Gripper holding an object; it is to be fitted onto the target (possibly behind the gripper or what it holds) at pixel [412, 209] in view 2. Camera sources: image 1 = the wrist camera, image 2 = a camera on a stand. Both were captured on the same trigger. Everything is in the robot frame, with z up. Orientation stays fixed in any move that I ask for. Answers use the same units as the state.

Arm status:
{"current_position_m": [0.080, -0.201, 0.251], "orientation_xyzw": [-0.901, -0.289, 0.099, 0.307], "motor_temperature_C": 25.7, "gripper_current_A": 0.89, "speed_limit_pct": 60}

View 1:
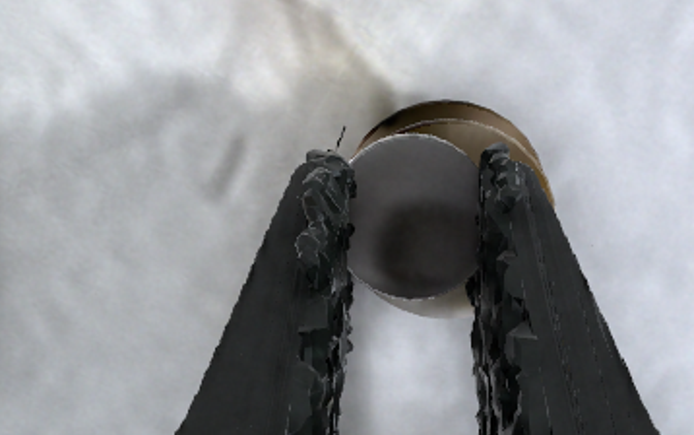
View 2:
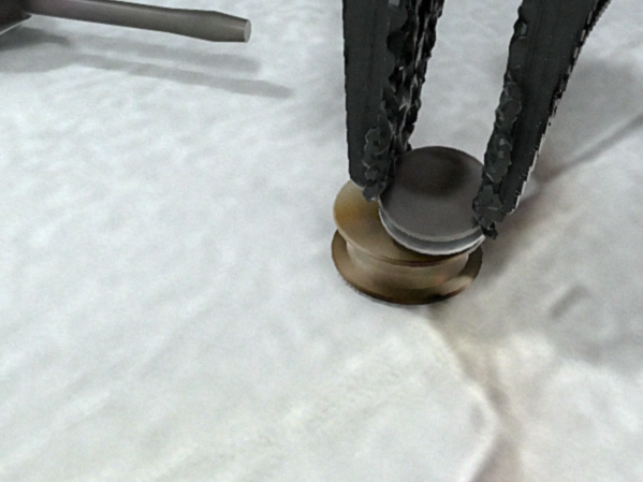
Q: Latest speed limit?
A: 60%
